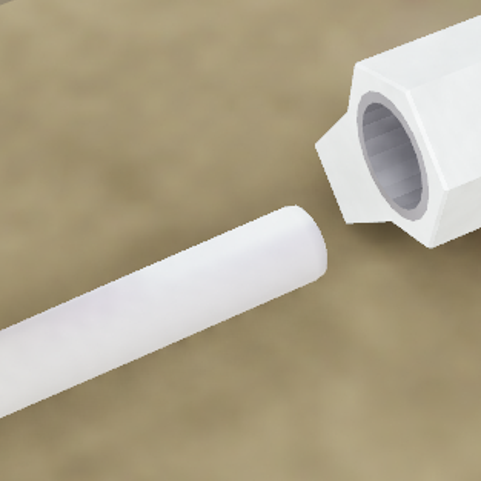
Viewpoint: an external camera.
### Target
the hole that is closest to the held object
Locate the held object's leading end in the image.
[313, 237]

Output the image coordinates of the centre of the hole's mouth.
[391, 156]

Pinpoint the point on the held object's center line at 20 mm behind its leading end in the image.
[192, 290]

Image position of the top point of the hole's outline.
[369, 103]

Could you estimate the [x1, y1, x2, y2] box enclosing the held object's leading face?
[295, 203, 332, 272]

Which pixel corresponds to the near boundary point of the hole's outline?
[413, 146]

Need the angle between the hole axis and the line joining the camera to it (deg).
67°

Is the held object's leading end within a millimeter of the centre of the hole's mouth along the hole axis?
no

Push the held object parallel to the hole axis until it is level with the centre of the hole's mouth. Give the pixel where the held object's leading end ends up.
[399, 202]

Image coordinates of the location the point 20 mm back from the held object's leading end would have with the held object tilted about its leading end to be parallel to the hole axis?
[191, 287]

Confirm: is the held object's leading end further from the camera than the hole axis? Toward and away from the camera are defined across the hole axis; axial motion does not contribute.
yes

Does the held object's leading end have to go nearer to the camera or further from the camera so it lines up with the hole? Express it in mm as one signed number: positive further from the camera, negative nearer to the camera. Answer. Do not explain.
-4

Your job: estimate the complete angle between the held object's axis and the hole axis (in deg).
1°
